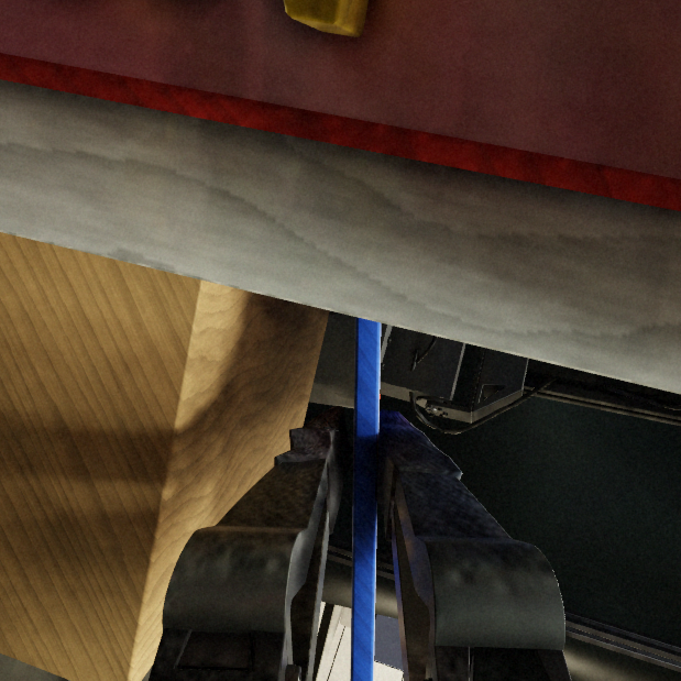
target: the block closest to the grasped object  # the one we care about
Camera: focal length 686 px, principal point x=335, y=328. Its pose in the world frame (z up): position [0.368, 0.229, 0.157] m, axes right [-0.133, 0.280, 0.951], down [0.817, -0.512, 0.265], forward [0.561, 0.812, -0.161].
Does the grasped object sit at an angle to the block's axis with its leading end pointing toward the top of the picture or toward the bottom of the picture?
down

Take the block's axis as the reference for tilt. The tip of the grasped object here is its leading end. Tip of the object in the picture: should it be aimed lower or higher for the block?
higher
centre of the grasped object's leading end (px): x=358, y=371
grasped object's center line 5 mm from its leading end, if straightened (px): x=371, y=375

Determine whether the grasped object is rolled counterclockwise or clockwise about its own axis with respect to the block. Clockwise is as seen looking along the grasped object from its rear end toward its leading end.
clockwise

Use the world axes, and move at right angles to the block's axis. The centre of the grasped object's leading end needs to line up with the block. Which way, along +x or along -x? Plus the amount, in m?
0.0139 m +x
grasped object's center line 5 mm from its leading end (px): x=372, y=371

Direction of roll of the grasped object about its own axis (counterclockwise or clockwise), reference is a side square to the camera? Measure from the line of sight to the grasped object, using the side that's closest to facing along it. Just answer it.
counterclockwise

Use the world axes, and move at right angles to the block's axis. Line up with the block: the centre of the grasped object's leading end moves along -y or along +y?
-y

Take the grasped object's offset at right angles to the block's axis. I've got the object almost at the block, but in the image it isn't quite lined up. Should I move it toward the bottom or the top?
bottom

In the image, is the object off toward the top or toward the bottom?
Top

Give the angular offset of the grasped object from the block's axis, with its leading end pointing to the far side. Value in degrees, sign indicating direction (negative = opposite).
-5.3
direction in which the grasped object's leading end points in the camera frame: [-1.00, -0.02, 0.04]
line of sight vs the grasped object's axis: 89.4°
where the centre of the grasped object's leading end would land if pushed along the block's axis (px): x=282, y=349

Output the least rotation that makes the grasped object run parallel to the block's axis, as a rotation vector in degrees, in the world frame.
[14, 8, 0]
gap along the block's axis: 0.0288 m

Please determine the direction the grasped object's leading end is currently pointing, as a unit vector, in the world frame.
[0.14, -0.24, -0.96]
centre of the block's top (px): x=268, y=396
